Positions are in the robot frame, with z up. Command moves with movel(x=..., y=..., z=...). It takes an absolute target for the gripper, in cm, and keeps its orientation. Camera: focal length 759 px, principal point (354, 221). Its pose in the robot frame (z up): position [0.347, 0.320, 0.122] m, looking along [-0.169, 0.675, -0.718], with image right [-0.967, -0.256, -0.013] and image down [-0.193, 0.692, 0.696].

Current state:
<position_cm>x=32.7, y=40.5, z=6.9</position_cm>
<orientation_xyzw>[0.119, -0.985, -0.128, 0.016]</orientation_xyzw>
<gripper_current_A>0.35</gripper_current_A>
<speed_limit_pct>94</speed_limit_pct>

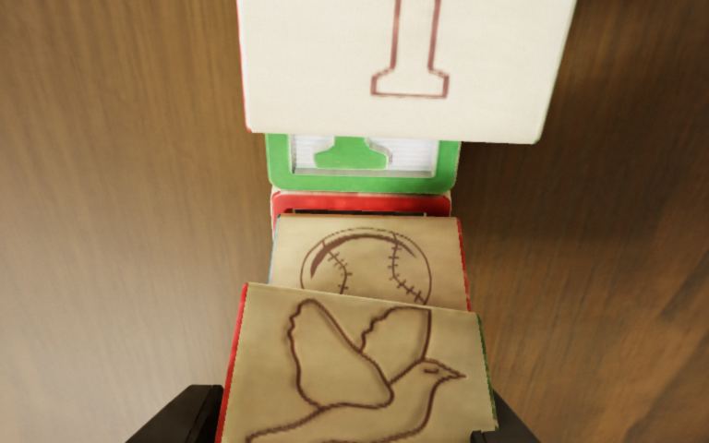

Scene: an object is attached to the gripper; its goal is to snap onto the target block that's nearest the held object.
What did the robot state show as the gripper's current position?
x=32.7, y=40.5, z=6.9

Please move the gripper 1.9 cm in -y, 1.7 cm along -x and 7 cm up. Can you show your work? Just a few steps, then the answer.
Now at x=32.7, y=40.5, z=6.9
Move by x=-1.7, y=-1.9, z=7.0
x: 32.7 - 1.7 = 31.0
y: 40.5 - 1.9 = 38.6
z: 6.9 + 7.0 = 13.9
Answer: movel(x=31.0, y=38.6, z=13.9)

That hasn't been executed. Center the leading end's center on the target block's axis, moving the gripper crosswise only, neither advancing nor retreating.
movel(x=33.0, y=38.5, z=6.9)
